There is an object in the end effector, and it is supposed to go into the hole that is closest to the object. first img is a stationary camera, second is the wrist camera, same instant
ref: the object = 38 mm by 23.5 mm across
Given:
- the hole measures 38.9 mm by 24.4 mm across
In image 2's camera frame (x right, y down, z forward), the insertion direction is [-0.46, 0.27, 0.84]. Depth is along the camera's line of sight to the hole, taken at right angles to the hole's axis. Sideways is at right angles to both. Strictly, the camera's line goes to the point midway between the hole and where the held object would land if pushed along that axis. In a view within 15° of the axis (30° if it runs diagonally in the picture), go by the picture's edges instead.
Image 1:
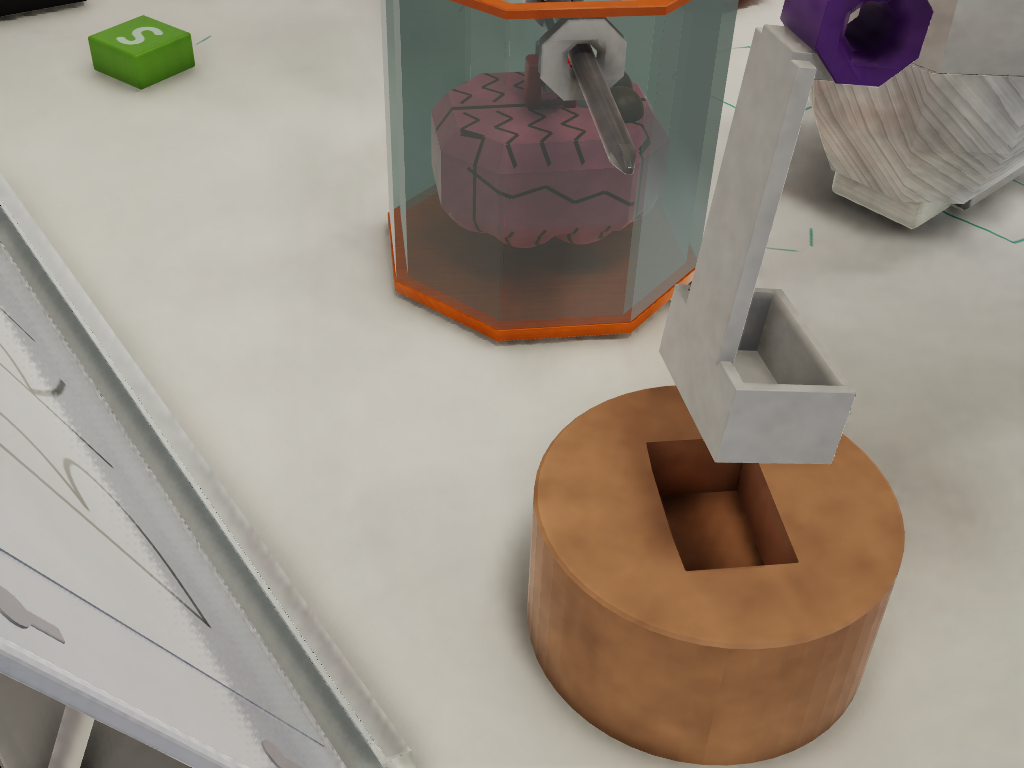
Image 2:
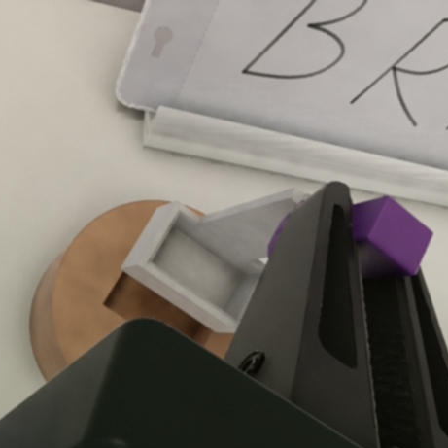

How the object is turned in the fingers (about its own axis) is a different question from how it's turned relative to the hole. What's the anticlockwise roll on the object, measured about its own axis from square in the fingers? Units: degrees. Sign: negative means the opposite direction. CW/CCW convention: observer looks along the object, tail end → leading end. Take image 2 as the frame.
-0.7
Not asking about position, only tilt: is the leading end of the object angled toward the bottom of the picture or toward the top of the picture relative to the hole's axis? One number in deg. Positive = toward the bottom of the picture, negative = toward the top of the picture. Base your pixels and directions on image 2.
-8.9
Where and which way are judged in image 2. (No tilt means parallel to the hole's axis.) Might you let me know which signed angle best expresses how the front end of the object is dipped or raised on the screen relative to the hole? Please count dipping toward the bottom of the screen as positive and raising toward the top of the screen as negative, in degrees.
-8.9°
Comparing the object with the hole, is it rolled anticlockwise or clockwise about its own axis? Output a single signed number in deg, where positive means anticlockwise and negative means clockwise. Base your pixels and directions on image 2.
2.1
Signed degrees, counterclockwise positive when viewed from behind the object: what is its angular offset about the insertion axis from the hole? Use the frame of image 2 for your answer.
+2.1
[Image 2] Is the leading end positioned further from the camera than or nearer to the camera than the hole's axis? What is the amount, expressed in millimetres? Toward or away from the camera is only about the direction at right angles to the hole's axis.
1.6 mm nearer
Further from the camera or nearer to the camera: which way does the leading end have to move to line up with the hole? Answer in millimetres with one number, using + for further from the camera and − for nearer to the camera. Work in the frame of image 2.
1.6
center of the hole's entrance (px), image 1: x=717, y=499
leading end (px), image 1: x=740, y=405
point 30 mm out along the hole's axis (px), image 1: x=737, y=392
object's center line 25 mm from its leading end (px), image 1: x=773, y=292
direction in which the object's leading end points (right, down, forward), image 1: [-0.14, 0.84, 0.53]
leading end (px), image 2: x=187, y=270
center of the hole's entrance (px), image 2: x=166, y=305
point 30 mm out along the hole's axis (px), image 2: x=198, y=287
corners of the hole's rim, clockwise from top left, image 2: x=137, y=247, x=225, y=307, x=194, y=364, x=102, y=304
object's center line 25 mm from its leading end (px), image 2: x=221, y=265
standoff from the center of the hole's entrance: 32.4 mm
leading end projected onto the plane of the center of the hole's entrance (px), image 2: x=153, y=292
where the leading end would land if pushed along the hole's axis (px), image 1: x=717, y=521
